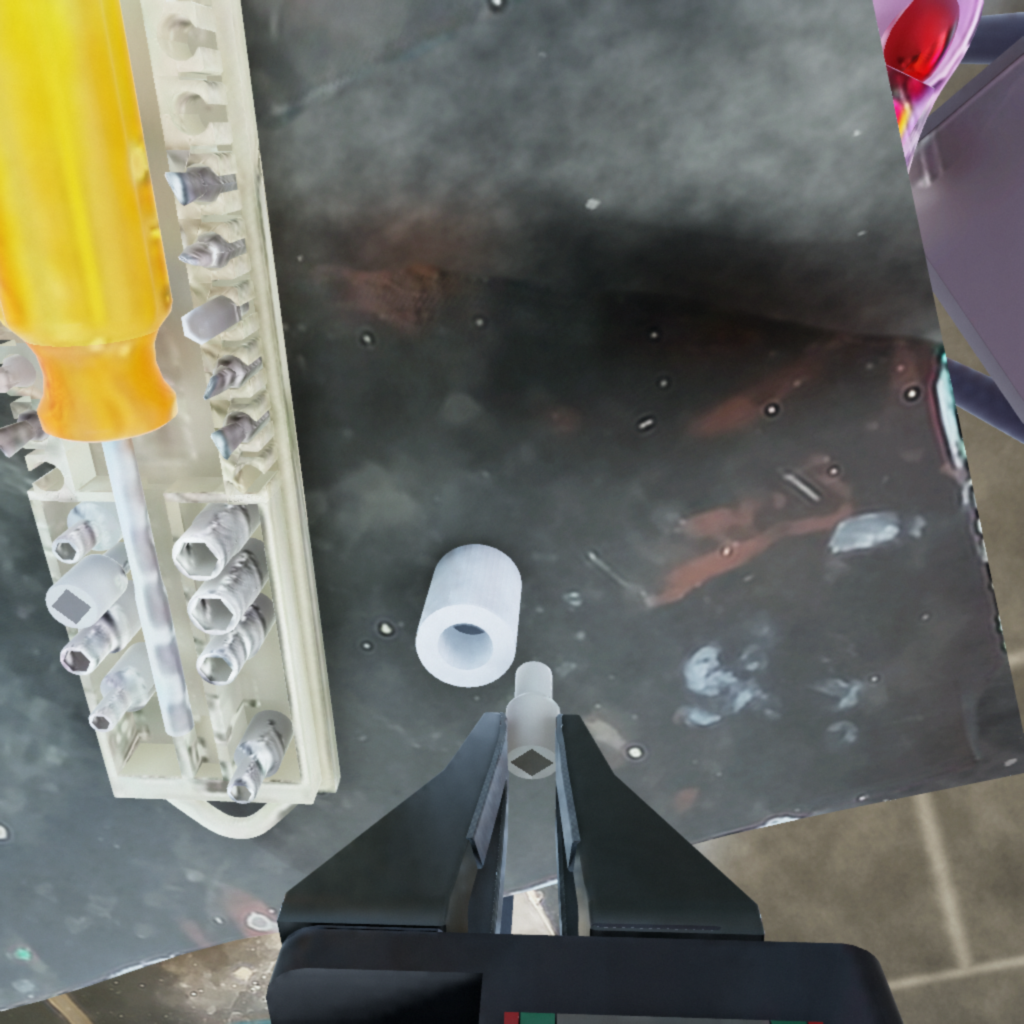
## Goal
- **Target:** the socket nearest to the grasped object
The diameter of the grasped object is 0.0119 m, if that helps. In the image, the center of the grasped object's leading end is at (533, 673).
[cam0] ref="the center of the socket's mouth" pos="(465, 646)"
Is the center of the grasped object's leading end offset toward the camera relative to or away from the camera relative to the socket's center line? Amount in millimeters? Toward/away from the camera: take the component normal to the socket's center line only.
Away, 2.4 mm

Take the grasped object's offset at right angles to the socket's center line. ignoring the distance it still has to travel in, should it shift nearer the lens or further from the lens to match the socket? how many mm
nearer the lens, 2.4 mm

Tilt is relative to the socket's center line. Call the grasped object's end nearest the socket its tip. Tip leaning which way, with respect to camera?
Toward the camera.

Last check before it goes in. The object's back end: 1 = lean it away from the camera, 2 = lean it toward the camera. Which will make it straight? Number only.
2

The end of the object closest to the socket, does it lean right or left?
It leans left.

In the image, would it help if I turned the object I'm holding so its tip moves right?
Yes

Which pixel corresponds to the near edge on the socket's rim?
(467, 623)

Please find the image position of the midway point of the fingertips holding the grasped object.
(532, 738)

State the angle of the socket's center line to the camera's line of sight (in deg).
35 degrees

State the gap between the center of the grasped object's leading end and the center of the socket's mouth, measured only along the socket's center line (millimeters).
3.7 mm

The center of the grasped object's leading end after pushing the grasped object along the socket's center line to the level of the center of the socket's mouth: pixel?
(534, 663)
